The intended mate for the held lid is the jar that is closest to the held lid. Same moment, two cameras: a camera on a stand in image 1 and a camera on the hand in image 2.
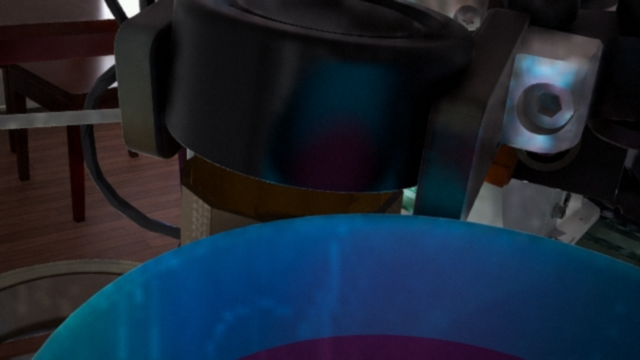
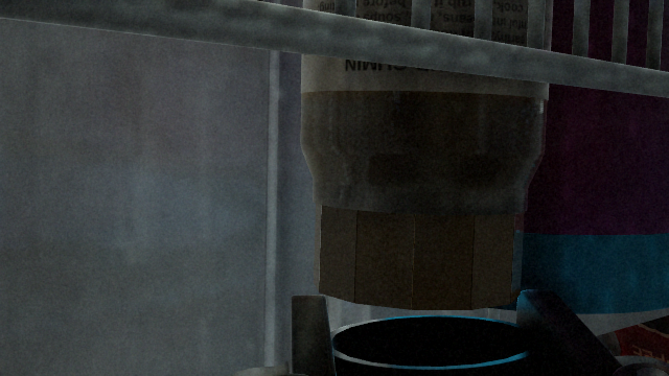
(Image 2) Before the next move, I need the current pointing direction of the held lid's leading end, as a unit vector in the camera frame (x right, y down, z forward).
[-0.04, -1.00, -0.06]

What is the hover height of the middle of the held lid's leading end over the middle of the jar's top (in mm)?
11.3

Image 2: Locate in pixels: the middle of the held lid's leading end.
(431, 338)

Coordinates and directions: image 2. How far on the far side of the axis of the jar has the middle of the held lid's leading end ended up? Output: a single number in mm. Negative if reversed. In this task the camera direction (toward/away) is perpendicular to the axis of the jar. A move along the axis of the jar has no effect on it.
8.5

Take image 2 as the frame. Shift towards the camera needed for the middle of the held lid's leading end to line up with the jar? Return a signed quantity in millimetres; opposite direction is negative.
8.5

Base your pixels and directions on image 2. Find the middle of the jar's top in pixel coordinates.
(416, 289)

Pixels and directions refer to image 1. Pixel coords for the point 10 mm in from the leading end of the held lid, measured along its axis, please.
(318, 70)

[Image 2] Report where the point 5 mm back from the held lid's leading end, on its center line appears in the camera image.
(431, 363)

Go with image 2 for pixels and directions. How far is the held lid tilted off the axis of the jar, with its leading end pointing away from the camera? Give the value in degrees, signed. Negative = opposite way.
1

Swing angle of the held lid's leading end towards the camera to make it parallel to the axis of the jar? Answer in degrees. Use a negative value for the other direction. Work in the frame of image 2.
1

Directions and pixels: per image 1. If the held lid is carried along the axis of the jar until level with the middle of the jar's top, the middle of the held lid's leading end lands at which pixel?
(303, 198)

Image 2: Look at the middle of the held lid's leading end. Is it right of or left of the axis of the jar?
Right

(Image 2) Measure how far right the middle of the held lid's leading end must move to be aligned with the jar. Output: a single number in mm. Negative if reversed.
-3.3

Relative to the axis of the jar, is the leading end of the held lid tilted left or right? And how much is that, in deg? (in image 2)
4° left

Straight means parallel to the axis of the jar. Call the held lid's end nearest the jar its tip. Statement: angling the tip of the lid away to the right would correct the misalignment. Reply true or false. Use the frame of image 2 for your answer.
true

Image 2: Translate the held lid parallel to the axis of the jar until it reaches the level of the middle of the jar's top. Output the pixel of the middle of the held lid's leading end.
(433, 281)

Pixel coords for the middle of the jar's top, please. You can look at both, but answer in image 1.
(293, 175)

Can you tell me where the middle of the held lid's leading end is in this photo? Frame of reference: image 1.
(308, 132)

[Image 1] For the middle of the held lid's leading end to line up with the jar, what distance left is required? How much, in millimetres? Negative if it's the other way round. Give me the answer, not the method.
1.9

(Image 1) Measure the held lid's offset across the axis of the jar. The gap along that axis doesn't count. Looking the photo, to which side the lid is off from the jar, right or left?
Right
